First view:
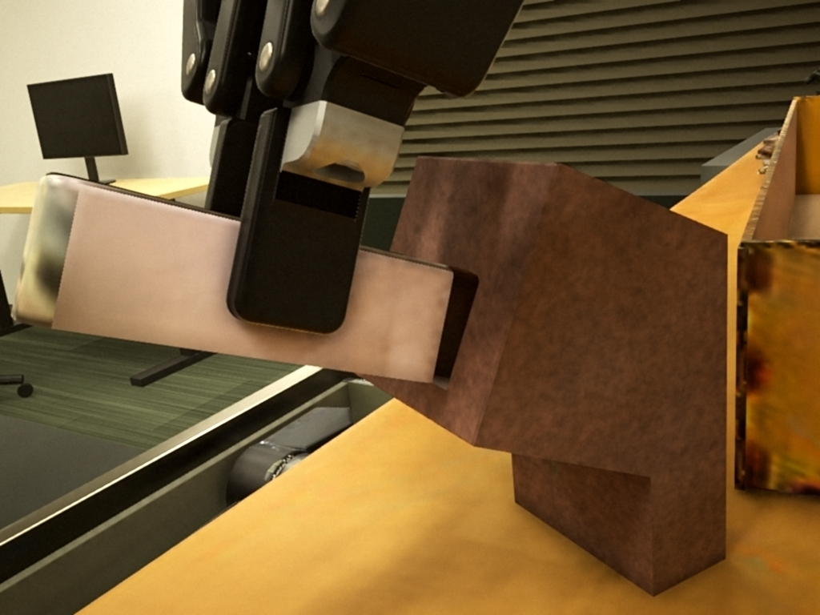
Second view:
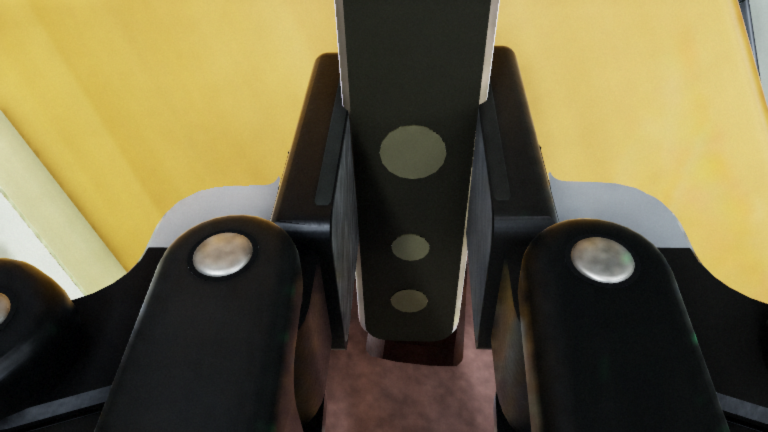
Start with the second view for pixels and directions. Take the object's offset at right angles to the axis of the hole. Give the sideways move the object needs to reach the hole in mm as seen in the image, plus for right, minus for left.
+2.2 mm
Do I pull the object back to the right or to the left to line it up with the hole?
right
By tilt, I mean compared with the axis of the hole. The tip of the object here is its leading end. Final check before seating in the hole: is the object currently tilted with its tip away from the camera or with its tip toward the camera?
It is tilted with its tip 3° toward the camera.
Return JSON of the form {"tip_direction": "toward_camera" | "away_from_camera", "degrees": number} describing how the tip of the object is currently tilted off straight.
{"tip_direction": "toward_camera", "degrees": 3}
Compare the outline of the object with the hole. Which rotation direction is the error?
Counterclockwise
